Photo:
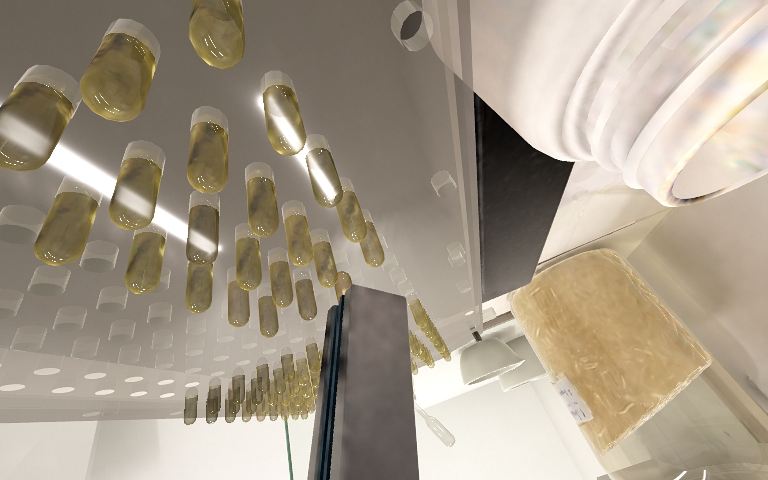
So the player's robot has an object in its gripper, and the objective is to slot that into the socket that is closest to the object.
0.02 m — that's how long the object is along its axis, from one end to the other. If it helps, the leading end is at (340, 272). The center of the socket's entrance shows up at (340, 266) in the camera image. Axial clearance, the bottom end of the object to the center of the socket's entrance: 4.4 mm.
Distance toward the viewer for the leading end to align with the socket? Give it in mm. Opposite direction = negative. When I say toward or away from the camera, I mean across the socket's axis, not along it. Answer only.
-3.9
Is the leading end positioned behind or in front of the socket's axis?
in front
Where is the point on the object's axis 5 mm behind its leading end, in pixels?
(343, 285)
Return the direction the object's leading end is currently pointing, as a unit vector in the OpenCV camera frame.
[-0.29, -0.83, 0.48]
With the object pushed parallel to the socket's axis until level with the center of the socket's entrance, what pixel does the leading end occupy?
(337, 261)
